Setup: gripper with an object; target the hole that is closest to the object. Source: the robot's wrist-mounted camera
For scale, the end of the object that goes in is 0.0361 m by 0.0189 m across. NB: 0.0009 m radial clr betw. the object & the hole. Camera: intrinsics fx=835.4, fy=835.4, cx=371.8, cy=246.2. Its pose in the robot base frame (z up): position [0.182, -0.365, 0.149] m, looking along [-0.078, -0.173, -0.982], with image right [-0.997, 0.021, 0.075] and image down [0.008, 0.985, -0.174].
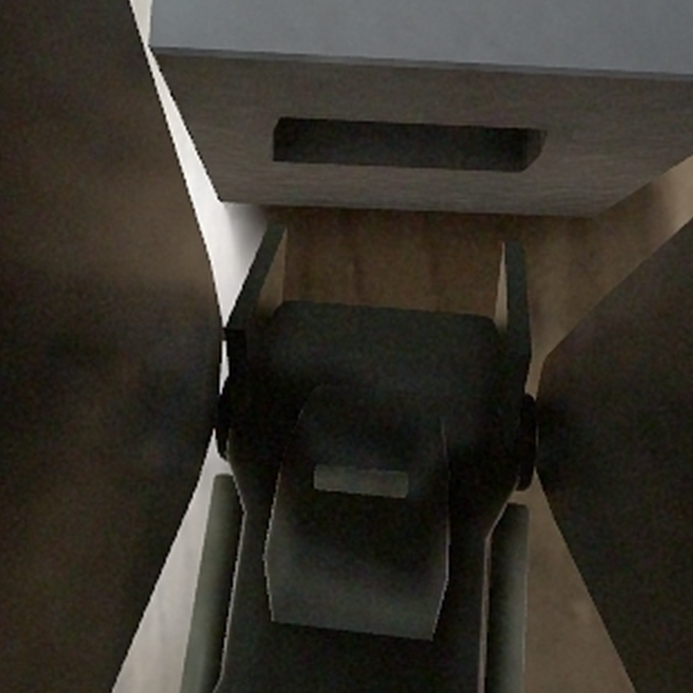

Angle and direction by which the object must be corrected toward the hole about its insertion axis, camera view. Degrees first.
9.1° clockwise
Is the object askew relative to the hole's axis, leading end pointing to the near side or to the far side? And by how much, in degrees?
9.4° to the far side
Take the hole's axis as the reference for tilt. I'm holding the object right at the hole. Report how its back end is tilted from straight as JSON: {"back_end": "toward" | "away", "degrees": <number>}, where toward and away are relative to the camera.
{"back_end": "toward", "degrees": 9.4}
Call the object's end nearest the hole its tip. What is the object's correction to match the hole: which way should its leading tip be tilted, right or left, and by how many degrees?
Left, 4.3 degrees
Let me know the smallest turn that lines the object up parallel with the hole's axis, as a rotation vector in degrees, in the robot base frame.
[-9, 0, 5]
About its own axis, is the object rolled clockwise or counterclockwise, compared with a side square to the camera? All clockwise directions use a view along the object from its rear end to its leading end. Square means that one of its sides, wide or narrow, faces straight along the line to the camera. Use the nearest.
Counterclockwise
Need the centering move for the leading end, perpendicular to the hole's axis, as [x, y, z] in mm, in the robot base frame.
[-2.6, 0.1, -11.2]
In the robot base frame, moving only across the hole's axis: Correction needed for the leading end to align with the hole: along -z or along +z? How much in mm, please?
11.2 mm -z
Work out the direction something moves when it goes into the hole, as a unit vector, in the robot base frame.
[-0.04, -1.00, 0.00]
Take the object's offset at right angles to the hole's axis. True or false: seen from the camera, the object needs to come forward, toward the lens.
False
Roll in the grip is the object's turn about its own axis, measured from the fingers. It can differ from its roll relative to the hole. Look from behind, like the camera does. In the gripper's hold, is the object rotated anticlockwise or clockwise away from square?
It's rotated anticlockwise by 9.2 degrees.
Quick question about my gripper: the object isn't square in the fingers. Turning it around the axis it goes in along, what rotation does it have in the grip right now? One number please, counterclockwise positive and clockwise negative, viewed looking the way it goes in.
9.2°
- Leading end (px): (393, 231)
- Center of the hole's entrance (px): (406, 147)
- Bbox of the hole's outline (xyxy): [268, 118, 547, 171]
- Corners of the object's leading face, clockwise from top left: (266, 220), (523, 239), (522, 242), (268, 224)
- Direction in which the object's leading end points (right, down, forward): [0.10, -0.94, 0.33]
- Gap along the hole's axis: 14.1 mm
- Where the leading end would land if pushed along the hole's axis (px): (395, 119)
